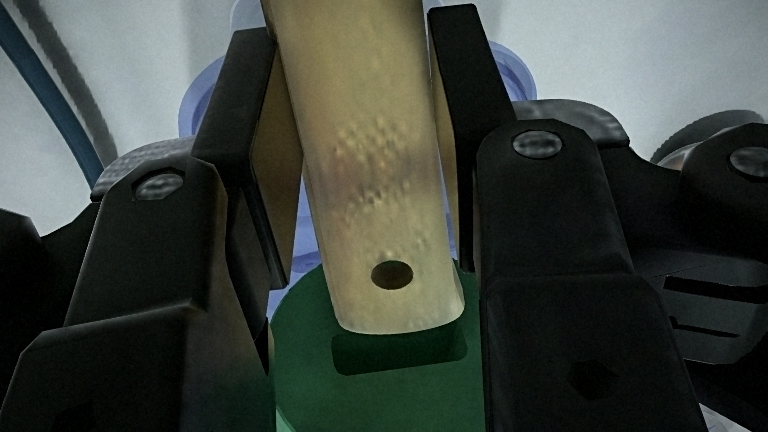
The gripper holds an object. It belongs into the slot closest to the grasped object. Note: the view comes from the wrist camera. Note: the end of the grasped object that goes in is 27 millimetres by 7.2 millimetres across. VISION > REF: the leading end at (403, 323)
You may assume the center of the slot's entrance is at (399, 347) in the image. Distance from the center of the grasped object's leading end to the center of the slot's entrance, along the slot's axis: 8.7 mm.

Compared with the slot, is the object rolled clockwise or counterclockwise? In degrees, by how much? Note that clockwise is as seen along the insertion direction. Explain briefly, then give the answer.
Across its leading end, its midline runs from (362, 328) to (445, 319)
Matched to the slot, that would run from (362, 333) to (444, 314)
So it's rolled about 8° clockwise
Final answer: 8 deg clockwise
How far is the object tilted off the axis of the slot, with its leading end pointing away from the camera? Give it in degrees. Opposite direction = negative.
-5
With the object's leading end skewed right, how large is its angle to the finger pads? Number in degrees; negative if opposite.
+1
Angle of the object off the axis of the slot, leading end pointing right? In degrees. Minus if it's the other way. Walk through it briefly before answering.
Leading end at (403, 323)
50 mm back along its center line: (371, 133)
If it were straight, that would be at (430, 152)
The difference has a component of 61.8 px left
At about 6.08 px/mm, that's 61.8 / 6.08 = 10.2 mm
Its back end leans asin(10.2 / 50) = 12° that way, so its leading end points right
Final answer: +12
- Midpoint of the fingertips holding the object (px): (361, 74)
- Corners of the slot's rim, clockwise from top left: (329, 335), (458, 319), (471, 359), (335, 377)
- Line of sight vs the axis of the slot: 32 deg
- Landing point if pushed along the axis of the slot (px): (400, 345)
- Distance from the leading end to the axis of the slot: 0.6 mm
